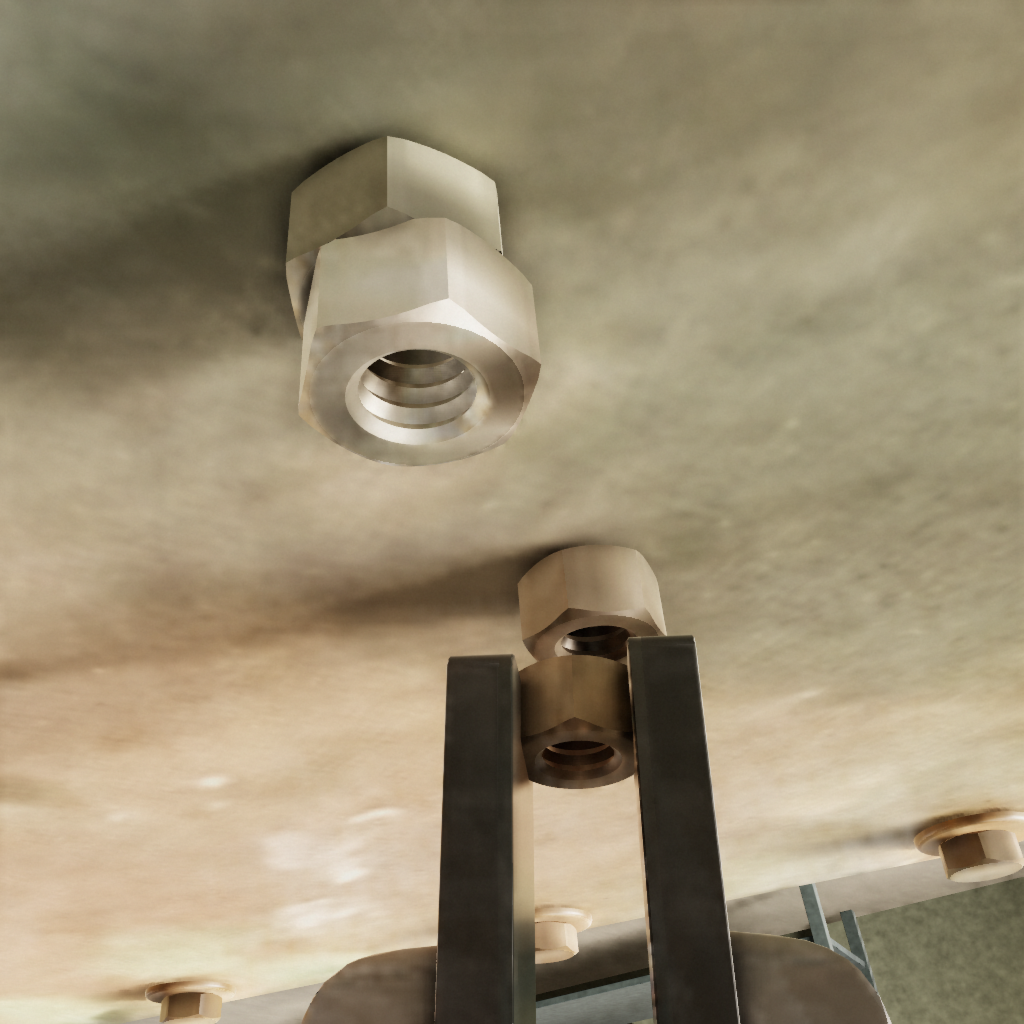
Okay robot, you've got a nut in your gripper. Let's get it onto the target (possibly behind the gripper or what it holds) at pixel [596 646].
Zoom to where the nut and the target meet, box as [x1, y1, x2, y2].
[450, 530, 790, 870]
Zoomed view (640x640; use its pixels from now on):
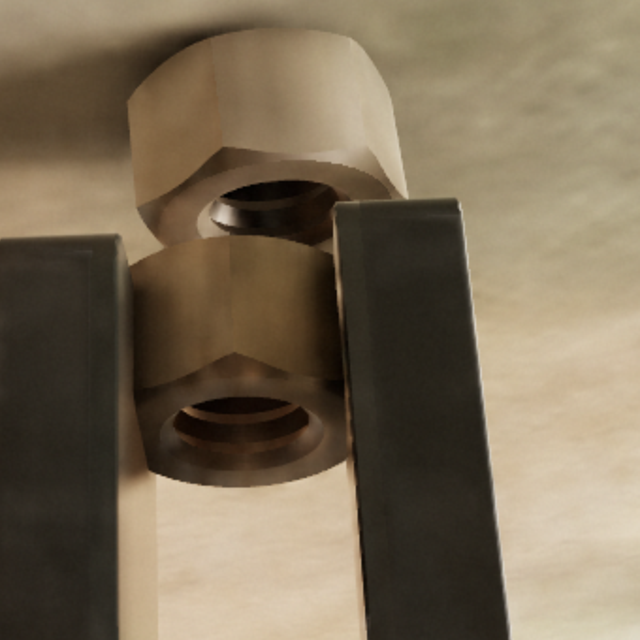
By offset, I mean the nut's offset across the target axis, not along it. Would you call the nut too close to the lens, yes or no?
No
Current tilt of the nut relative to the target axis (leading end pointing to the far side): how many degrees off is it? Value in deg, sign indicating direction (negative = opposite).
+5
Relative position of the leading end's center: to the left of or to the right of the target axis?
left
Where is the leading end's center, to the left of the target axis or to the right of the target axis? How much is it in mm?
2.9 mm left
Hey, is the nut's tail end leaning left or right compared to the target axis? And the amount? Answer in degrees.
3° left
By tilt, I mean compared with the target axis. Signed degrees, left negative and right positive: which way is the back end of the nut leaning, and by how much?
-3°
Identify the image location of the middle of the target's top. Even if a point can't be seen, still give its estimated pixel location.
(275, 218)
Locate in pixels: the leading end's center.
(235, 297)
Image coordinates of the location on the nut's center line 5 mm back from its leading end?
(239, 374)
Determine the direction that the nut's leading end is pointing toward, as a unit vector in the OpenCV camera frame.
[0.00, -0.77, 0.64]
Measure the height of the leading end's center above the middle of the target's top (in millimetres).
3.1
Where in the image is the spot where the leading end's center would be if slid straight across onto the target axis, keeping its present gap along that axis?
(281, 267)
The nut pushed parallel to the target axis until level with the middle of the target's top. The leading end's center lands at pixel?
(230, 249)
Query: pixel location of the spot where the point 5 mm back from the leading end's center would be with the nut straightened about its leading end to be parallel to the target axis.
(244, 377)
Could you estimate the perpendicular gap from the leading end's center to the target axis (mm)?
4.3
